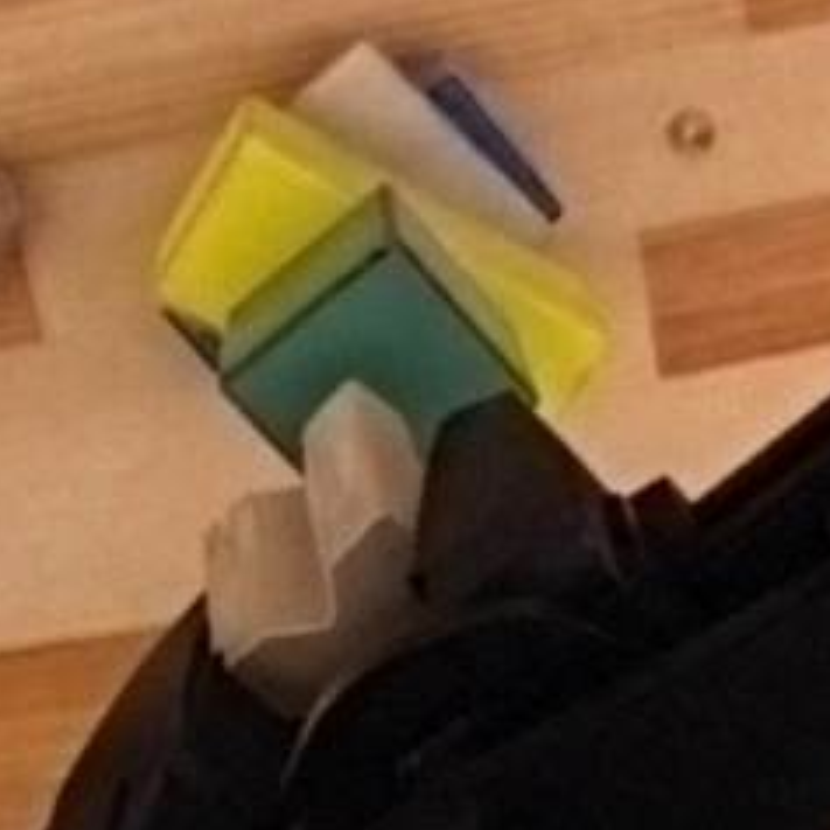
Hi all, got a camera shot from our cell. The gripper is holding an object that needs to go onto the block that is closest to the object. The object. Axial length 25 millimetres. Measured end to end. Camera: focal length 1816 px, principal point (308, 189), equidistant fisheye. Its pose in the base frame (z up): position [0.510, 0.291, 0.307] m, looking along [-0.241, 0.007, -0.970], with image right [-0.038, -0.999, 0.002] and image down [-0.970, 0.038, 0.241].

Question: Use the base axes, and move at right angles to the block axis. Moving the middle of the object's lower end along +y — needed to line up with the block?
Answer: No
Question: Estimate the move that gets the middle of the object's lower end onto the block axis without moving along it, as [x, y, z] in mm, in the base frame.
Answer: [0.0, -3.5, 0.0]
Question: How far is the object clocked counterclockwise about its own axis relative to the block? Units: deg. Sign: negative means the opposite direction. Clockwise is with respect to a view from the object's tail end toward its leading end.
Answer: 8.7
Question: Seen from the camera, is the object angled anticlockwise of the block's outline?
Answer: Yes
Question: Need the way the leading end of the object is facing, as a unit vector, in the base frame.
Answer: [0.15, 0.09, -0.98]
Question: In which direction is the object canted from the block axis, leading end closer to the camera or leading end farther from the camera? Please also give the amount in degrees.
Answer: 9.1 degrees closer
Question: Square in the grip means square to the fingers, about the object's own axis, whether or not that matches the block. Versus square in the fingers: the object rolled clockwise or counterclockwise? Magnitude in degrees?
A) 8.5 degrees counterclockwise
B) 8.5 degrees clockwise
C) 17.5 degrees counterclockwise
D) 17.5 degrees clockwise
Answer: A
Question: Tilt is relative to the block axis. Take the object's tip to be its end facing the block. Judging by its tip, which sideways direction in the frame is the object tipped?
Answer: Left
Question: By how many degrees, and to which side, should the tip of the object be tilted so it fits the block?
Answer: 4.8° to the right
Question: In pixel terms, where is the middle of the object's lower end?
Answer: (360, 520)
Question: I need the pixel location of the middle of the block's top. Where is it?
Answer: (379, 396)
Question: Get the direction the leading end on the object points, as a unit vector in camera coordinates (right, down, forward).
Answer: [-0.10, -0.38, 0.92]
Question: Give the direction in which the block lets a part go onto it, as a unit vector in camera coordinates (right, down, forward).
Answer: [0.00, -0.24, 0.97]
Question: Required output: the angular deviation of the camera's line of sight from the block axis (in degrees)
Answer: 20.6
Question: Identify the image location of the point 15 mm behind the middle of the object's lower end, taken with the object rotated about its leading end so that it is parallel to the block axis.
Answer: (365, 583)
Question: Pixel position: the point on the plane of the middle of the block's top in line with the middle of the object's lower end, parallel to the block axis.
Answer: (351, 397)
